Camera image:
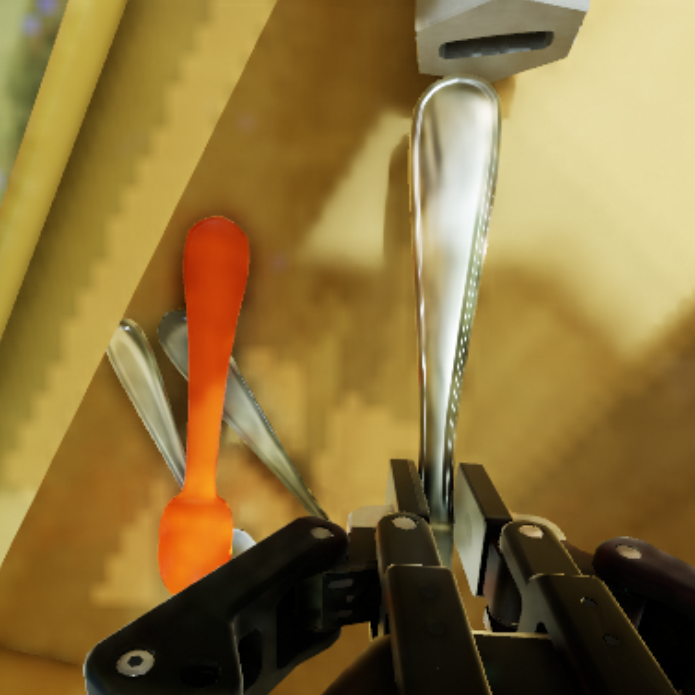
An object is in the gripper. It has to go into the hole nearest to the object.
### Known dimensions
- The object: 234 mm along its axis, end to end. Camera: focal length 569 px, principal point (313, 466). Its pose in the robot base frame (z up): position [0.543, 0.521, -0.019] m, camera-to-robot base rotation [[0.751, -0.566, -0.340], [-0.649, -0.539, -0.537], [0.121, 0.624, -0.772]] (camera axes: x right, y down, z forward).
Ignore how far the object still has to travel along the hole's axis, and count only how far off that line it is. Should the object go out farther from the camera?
No
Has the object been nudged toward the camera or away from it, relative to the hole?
Away from it
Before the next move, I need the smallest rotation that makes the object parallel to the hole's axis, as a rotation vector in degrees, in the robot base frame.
[0, 1, 1]
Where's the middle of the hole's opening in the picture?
(495, 45)
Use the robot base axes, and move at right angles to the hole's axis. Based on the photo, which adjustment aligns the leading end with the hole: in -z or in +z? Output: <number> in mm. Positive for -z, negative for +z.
-8.5
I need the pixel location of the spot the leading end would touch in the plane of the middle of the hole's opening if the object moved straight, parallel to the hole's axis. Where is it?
(459, 63)
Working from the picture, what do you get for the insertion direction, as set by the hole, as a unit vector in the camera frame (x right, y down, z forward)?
[-0.01, -0.98, -0.21]
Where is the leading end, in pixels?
(458, 77)
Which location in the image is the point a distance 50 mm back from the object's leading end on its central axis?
(446, 286)
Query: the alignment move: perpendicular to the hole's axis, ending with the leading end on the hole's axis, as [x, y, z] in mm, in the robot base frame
[6.5, -0.4, 8.5]
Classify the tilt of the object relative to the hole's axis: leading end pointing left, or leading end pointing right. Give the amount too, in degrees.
Right, 1°
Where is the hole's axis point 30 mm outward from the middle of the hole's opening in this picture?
(487, 184)
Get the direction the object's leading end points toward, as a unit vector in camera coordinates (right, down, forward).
[0.01, -0.98, -0.22]
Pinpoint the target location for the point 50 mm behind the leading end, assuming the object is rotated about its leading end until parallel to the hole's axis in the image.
(449, 286)
